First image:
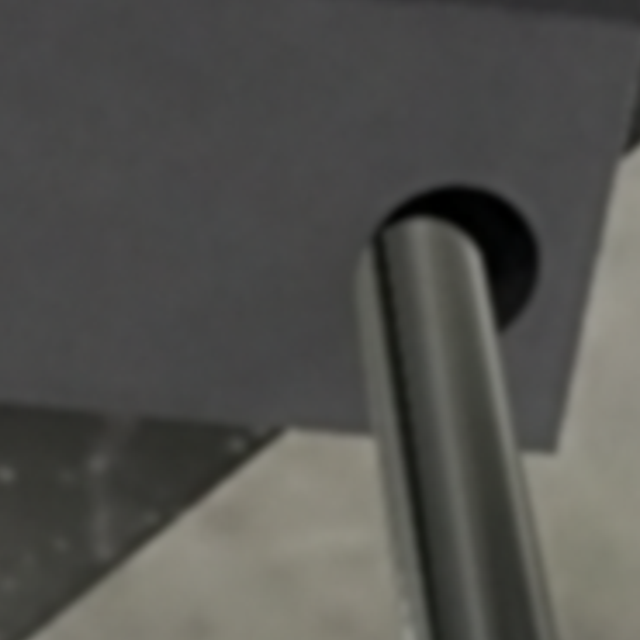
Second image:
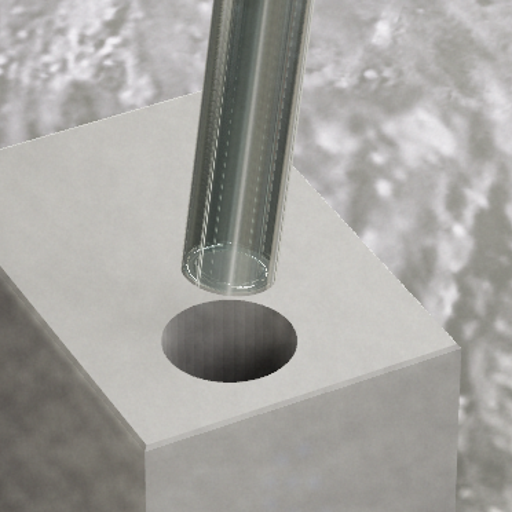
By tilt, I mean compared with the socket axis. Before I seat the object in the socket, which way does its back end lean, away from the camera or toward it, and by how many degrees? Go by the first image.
Toward the camera, by 8 degrees.
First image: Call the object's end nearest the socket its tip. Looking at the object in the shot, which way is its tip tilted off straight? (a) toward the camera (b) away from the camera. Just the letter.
b
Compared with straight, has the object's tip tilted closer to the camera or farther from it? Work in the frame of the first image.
Farther from the camera.
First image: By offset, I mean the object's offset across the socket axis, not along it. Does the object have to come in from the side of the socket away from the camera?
No
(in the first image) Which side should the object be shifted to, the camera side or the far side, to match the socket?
The far side, 2.6 mm.
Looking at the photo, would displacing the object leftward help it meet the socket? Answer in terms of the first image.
No
